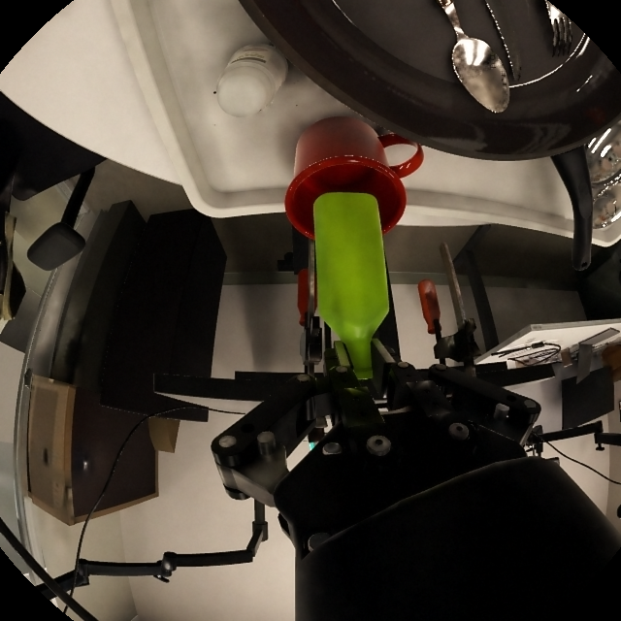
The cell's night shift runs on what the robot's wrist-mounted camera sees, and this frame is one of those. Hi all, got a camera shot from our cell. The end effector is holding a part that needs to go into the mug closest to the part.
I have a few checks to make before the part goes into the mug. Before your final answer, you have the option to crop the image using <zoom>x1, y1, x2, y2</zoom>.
<zoom>170, 20, 540, 390</zoom>
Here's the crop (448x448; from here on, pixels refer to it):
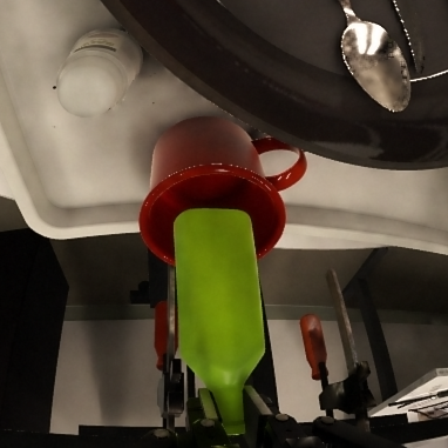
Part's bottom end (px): (212, 221)
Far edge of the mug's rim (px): (218, 269)
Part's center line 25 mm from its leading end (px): (215, 260)
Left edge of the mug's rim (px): (147, 237)
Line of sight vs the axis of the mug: 44 degrees
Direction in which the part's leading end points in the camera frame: [-0.04, -0.99, 0.14]
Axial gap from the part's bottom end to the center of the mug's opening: 5.3 mm
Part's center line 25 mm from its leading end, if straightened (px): (216, 253)
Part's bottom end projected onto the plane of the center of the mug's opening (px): (211, 215)
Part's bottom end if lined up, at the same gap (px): (214, 234)

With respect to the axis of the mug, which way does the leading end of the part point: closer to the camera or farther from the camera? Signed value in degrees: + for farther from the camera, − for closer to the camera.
-16

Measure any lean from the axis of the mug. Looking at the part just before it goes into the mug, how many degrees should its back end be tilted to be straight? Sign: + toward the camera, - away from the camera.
+16°

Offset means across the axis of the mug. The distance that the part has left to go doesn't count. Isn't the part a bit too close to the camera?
Yes

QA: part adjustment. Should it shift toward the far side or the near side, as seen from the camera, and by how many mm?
Far side, 11.0 mm

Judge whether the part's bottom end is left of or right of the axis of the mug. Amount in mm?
0.2 mm left
